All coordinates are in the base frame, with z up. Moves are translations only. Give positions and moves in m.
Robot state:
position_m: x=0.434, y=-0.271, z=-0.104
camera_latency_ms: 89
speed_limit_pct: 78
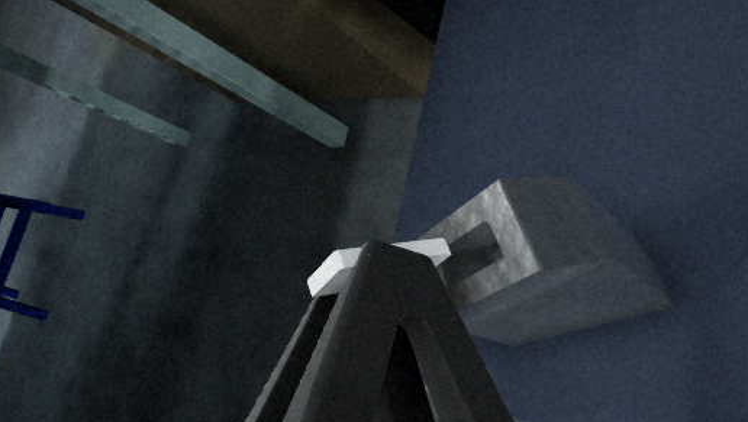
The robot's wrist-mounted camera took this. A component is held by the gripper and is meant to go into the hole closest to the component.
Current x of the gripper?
0.434
